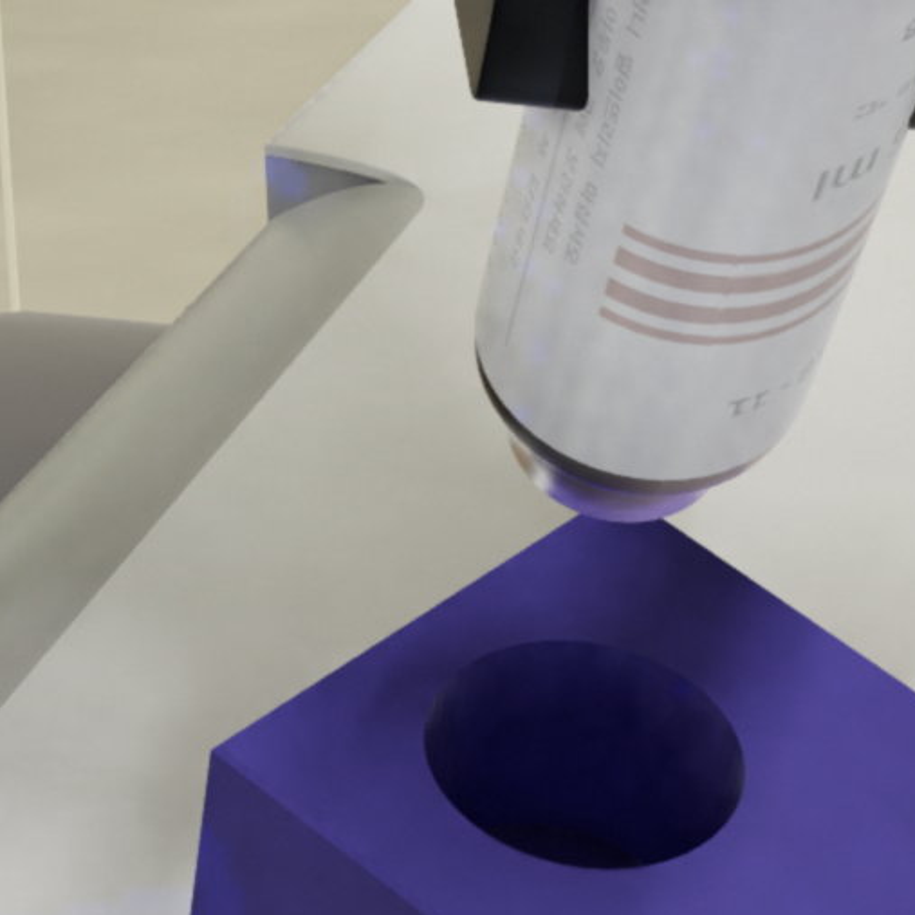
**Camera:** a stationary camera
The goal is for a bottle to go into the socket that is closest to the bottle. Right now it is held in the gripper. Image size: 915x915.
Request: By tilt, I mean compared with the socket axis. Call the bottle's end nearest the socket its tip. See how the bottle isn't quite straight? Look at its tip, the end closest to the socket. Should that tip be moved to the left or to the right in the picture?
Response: Right
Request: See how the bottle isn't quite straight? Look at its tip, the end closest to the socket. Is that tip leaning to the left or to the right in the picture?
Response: Left
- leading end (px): x=616, y=429
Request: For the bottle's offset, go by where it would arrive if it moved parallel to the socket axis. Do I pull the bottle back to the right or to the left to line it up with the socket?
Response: right
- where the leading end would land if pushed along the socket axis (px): x=556, y=712
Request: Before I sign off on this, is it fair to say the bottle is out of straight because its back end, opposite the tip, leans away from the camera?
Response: No
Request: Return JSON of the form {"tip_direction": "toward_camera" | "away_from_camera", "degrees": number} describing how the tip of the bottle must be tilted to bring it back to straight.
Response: {"tip_direction": "toward_camera", "degrees": 14}
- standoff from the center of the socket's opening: 28.3 mm
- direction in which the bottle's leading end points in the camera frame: [-0.10, 0.49, 0.87]
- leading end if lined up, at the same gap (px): x=646, y=468
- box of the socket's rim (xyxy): [424, 640, 744, 869]
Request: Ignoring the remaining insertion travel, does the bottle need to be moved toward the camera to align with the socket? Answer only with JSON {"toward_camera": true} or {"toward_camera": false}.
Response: {"toward_camera": true}
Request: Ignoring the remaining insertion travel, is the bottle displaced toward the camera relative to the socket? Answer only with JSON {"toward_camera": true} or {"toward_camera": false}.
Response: {"toward_camera": false}
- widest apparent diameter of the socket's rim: 325 px
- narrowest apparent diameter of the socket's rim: 223 px
